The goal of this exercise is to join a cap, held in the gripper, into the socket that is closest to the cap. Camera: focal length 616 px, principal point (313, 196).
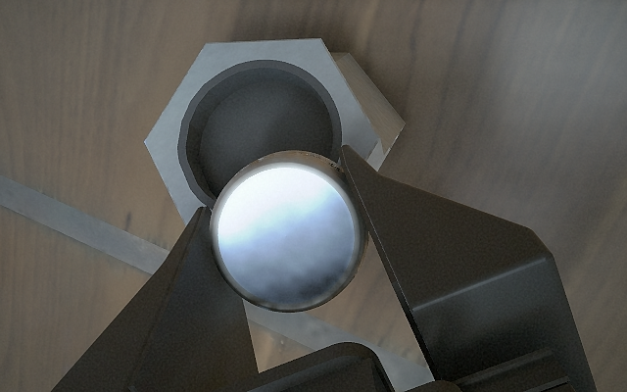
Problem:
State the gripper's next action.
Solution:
Tilt the cap's back end 3.9° to the left and 14.3° toward the top of the picture, pivoting on its leading end. Move the cap 14 mm to the left and 28 mm toward the top of the picture. Then push it straight in.
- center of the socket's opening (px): (258, 139)
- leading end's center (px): (293, 226)
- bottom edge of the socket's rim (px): (256, 214)
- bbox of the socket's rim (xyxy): [185, 68, 332, 213]
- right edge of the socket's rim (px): (333, 136)
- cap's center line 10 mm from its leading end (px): (289, 231)
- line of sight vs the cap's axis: 10.4°
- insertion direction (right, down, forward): [0.16, 0.16, 0.97]
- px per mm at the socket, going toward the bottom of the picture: 3.3
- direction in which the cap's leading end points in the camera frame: [0.09, -0.09, 0.99]
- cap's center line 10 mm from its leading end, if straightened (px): (286, 221)
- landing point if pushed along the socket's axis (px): (302, 231)
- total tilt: 14.9°
